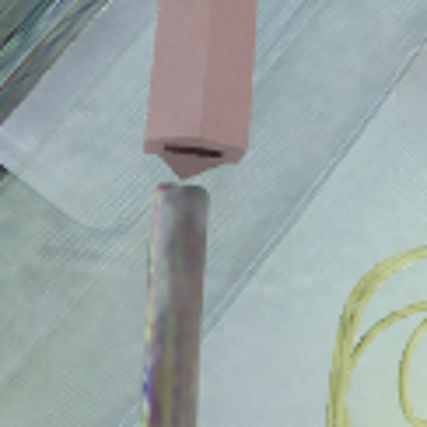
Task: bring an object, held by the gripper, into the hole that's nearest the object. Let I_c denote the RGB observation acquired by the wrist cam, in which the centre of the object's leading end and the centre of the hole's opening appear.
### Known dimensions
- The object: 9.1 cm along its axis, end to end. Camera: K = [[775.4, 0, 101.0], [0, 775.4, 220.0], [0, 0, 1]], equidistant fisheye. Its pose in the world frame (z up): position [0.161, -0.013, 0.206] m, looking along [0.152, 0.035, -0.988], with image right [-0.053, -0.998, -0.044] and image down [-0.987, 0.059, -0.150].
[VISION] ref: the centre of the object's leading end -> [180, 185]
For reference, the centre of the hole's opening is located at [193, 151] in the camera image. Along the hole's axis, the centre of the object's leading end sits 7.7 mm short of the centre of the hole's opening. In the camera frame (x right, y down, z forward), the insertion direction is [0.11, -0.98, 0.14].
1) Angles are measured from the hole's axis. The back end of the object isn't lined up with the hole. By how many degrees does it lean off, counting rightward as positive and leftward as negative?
+4°
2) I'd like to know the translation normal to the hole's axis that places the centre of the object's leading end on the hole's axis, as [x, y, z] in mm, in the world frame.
[-0.4, -2.1, 2.3]
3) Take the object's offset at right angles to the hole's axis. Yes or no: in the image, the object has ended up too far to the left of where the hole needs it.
Yes
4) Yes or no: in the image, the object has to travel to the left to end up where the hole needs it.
No
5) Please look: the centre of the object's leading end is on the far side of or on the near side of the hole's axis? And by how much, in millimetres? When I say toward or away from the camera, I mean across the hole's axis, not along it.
Unclear from this view: probably between 7 mm to the near side and 7 mm to the far side. A closer look or another angle would help.
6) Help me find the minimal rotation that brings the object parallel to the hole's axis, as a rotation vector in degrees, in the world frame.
[0, 1, -4]
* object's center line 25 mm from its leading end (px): [177, 295]
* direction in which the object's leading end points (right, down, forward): [0.04, -0.99, 0.13]
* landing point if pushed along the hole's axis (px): [183, 152]
